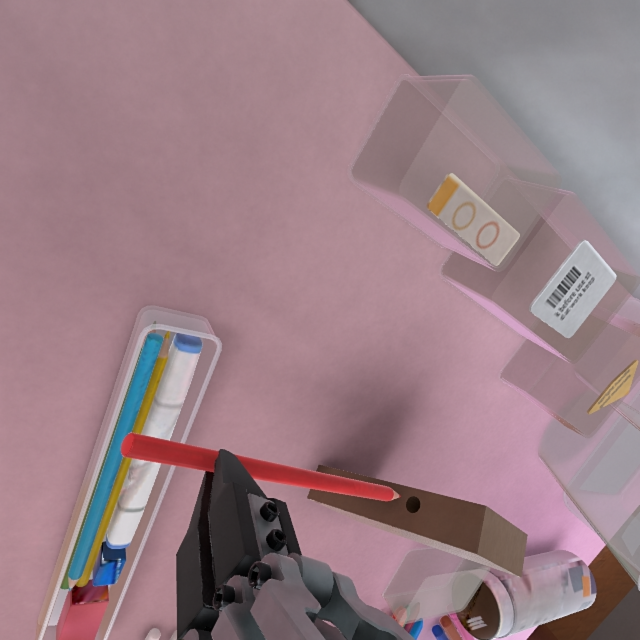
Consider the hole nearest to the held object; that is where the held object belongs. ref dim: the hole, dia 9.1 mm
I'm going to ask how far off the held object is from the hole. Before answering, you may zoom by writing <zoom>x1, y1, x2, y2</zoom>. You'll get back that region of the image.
<zoom>350, 450, 450, 550</zoom>
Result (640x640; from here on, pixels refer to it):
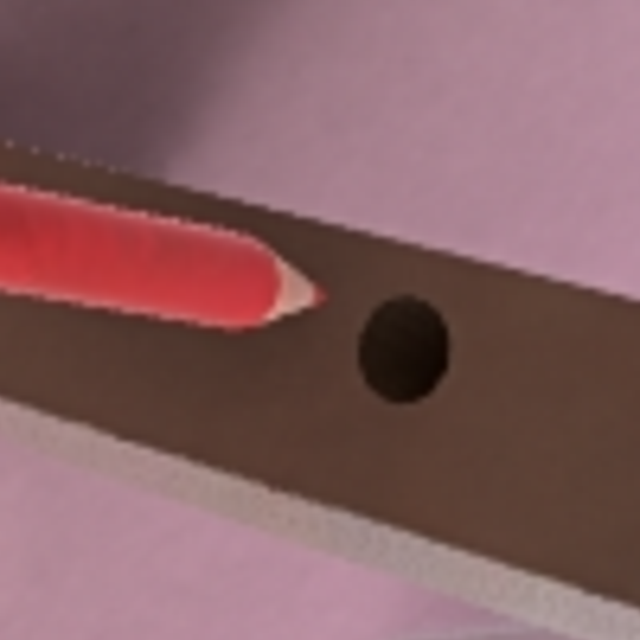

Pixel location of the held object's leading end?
(321, 297)

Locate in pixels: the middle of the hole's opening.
(404, 349)

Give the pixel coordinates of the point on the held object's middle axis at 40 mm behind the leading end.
(62, 247)

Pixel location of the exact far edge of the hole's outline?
(363, 326)

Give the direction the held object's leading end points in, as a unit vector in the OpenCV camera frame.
[0.63, 0.36, 0.69]

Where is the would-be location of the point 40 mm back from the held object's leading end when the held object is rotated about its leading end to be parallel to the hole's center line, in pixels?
(65, 150)

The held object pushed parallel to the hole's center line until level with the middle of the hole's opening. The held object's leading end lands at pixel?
(359, 318)

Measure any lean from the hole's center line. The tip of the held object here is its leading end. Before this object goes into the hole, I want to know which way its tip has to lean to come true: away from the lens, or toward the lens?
Toward the lens

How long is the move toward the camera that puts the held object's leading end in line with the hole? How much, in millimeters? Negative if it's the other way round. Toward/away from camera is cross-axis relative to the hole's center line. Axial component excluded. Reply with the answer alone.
+5

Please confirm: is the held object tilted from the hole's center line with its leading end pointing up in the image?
Yes

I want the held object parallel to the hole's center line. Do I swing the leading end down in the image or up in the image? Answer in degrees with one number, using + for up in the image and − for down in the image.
-9
